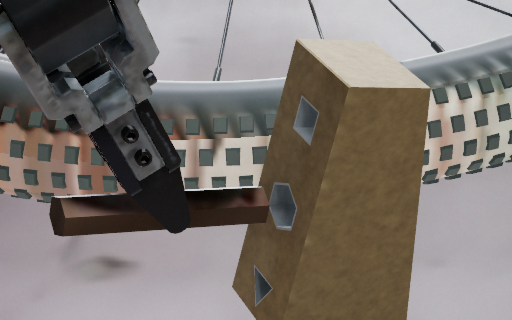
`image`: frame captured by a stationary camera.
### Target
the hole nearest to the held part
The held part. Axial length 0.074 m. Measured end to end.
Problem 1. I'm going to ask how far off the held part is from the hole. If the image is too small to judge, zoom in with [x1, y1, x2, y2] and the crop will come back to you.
[150, 110, 330, 290]
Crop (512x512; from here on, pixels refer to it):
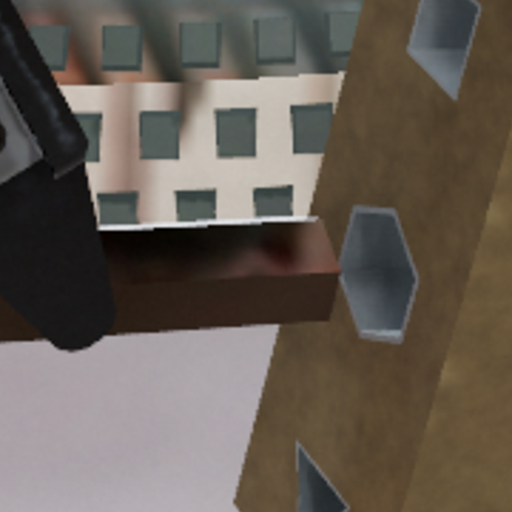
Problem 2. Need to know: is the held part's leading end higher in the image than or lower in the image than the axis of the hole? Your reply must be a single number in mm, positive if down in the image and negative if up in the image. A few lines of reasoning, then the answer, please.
Leading end at (310, 268), hole at (377, 274)
Gap along the axis ≈ 8.0 mm
Pushed straight in, it lands at (366, 265)
Its miss has a component of 8.5 px up in the image
Scale that way ≈ 8.04 px/mm
Offset = 8.5 / 8.04 = 1.1 mm
Answer: -1.1
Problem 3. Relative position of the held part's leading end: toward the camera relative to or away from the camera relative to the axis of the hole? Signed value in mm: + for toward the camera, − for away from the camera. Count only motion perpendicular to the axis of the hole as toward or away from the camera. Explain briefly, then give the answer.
Leading end at (310, 268), hole at (377, 274)
Gap along the axis ≈ 8.0 mm
Pushed straight in, it lands at (366, 265)
Its miss has a component of 10.2 px away from the camera
Scale that way ≈ 4.04 px/mm
Offset = 10.2 / 4.04 = 2.5 mm
Answer: -2.5
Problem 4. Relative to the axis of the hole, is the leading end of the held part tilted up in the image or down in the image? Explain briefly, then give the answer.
Leading end at (310, 268)
20 mm back along its center line: (166, 279)
If it were straight, that would be at (166, 273)
The difference has a component of 6.3 px down in the image
At about 8.27 px/mm, that's 6.3 / 8.27 = 0.8 mm
Its tail end leans asin(0.8 / 20) = 2° that way, so its leading end points up in the image
Answer: Up
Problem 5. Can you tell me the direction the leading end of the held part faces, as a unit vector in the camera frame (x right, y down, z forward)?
[0.87, -0.05, 0.48]
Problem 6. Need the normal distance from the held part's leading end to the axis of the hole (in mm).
2.7 mm
